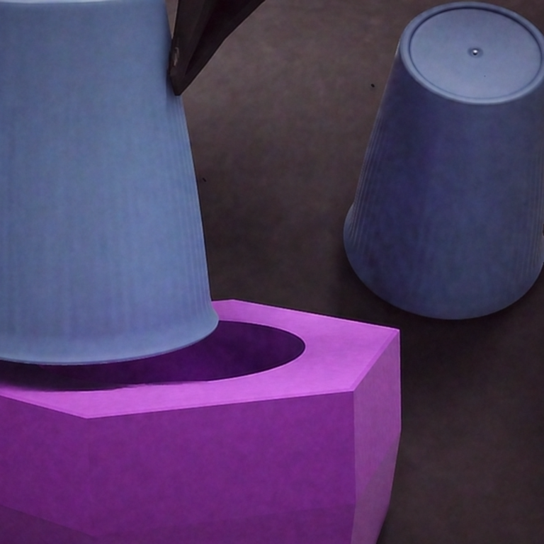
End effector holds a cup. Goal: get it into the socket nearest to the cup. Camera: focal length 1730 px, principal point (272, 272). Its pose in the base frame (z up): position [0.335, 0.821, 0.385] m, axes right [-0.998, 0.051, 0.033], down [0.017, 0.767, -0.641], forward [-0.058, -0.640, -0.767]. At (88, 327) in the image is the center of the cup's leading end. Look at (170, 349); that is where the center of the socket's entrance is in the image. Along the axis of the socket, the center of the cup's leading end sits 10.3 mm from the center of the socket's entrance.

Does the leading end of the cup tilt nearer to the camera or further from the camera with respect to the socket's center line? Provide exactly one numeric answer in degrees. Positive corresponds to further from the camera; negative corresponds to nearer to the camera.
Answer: 3
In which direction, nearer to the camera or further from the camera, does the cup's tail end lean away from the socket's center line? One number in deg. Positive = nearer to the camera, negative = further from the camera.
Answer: 3
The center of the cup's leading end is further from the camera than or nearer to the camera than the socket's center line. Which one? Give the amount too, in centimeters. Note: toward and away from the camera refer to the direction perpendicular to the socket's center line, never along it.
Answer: Nearer, 0.67 cm
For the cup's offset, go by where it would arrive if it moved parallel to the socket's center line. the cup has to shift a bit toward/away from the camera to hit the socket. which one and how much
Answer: away, 6.7 mm
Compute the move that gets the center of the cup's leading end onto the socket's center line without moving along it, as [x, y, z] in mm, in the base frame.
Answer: [-26.0, -6.2, -4.3]
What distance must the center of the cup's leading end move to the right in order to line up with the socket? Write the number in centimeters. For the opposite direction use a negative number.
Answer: 2.62
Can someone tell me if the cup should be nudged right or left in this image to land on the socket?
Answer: It should be nudged right.
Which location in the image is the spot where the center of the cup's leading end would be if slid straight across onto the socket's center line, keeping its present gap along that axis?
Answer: (169, 319)
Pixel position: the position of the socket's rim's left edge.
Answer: (34, 356)
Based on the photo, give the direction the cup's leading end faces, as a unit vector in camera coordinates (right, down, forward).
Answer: [0.02, 0.97, 0.24]
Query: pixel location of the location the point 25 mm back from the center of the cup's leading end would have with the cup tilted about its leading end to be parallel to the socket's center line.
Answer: (85, 251)
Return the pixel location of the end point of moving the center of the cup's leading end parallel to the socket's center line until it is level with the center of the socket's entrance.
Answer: (90, 358)
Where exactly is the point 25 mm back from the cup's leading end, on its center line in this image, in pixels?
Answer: (85, 252)
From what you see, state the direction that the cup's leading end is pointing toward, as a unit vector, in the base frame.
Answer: [-0.02, 0.59, -0.81]
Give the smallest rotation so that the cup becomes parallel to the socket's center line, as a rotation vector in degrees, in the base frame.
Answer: [3, 0, 0]
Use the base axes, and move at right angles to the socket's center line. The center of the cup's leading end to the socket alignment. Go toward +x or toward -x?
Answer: -x
